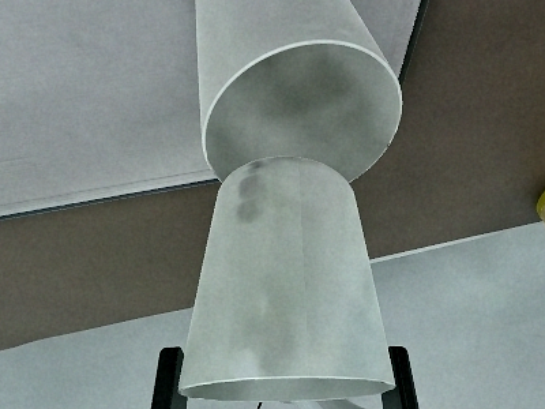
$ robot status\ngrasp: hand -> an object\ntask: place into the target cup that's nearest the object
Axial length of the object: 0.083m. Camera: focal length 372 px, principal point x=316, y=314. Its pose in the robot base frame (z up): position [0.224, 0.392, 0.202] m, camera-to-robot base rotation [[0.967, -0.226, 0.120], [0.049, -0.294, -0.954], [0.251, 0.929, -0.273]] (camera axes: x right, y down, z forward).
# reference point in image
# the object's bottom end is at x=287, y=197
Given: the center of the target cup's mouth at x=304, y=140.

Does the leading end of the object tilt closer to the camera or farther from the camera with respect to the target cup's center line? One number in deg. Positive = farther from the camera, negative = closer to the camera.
3.0

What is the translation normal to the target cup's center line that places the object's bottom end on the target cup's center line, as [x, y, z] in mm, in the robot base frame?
[9.3, 22.3, 0.0]

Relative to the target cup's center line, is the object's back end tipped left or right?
left

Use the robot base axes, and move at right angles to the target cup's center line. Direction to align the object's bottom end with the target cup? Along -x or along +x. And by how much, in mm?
9 mm +x

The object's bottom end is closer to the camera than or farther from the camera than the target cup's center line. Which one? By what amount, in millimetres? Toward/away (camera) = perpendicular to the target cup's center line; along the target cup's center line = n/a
20 mm farther

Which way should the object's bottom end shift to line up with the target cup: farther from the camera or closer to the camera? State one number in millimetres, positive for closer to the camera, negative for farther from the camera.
20

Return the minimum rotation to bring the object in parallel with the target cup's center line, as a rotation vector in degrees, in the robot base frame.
[1, 13, 0]

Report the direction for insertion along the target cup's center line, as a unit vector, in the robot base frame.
[0.00, 0.00, -1.00]
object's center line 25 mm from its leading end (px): x=287, y=249
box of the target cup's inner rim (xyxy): [205, 44, 398, 199]
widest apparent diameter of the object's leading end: 126 px
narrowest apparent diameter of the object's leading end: 77 px
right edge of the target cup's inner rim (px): x=398, y=110
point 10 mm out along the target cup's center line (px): x=311, y=161
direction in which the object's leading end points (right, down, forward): [-0.03, -0.95, 0.30]
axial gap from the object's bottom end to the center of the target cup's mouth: 8 mm
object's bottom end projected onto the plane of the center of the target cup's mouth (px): x=282, y=181
